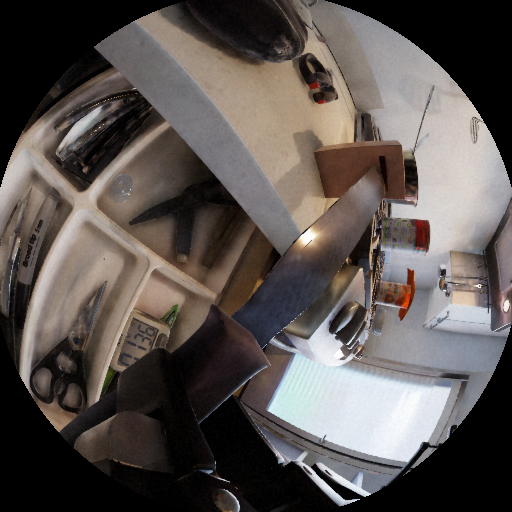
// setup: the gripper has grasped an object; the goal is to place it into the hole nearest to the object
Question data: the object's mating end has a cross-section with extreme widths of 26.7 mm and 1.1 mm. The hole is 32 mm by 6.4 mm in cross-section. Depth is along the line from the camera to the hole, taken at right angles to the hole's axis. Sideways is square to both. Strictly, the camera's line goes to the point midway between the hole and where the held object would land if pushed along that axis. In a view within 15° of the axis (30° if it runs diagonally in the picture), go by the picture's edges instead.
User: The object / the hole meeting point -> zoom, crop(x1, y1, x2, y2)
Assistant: crop(300, 120, 420, 240)
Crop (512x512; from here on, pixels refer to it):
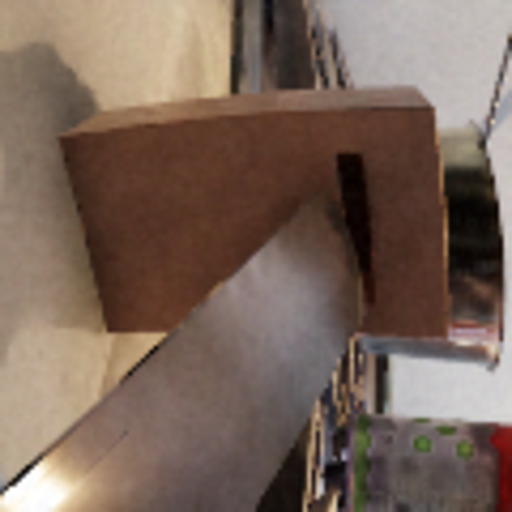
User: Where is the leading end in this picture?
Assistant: (350, 241)
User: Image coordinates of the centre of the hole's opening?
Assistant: (356, 230)
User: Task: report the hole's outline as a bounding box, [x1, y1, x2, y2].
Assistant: [331, 152, 377, 305]
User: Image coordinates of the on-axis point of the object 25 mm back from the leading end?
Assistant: (323, 283)
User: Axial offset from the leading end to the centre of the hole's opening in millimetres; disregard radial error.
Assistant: Hard to tell from this far: probably 0 to 7 mm. A closer look would settle it.
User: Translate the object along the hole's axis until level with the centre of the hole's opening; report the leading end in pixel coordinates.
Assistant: (350, 238)
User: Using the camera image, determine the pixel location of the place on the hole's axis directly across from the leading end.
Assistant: (356, 232)
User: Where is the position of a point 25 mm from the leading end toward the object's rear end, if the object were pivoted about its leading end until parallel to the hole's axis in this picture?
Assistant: (349, 281)
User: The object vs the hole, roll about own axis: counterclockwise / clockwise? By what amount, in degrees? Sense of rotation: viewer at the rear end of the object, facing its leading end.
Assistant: 14 degrees counterclockwise
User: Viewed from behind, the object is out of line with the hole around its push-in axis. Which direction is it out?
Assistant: Counterclockwise
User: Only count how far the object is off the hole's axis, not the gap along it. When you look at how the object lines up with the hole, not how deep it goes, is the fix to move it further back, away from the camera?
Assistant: No
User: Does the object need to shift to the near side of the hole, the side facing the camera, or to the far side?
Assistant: near
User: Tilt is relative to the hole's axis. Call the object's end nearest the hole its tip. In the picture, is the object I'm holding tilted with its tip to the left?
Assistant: No
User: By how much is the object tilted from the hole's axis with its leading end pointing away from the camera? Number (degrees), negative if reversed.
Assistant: -2
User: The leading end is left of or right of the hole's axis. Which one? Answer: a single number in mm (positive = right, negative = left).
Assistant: -1.5
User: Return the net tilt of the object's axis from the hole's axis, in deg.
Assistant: 12
